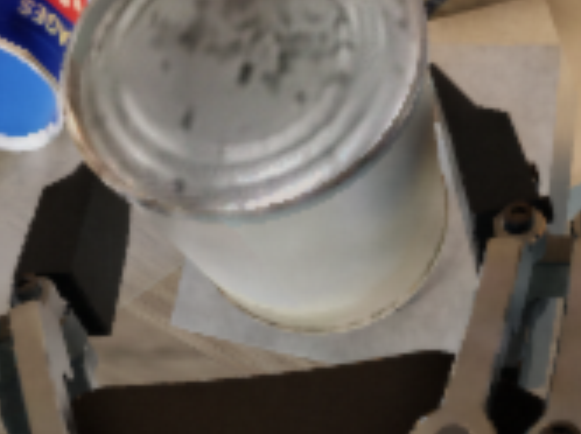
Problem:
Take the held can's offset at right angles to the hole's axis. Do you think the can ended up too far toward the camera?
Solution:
Yes
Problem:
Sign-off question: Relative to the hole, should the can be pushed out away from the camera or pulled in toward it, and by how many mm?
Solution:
Out away from the camera, 3.5 mm
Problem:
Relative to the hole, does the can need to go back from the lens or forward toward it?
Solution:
Back from the lens, 3.5 mm.
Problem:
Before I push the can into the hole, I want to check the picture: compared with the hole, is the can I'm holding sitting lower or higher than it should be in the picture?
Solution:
lower
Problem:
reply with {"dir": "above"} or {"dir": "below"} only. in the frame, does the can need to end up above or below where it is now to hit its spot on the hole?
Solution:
{"dir": "above"}
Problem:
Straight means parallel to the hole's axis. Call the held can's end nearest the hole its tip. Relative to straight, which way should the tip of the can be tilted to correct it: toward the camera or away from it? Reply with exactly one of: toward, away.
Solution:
toward
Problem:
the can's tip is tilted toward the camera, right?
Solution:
no
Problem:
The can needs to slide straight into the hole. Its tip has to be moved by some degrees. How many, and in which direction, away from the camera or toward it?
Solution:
7 degrees, toward the camera.
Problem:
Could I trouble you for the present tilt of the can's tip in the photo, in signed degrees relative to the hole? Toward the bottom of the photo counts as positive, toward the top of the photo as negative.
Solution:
+14°
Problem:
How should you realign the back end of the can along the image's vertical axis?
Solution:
Tilt it down
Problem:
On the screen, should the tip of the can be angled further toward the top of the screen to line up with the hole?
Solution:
Yes
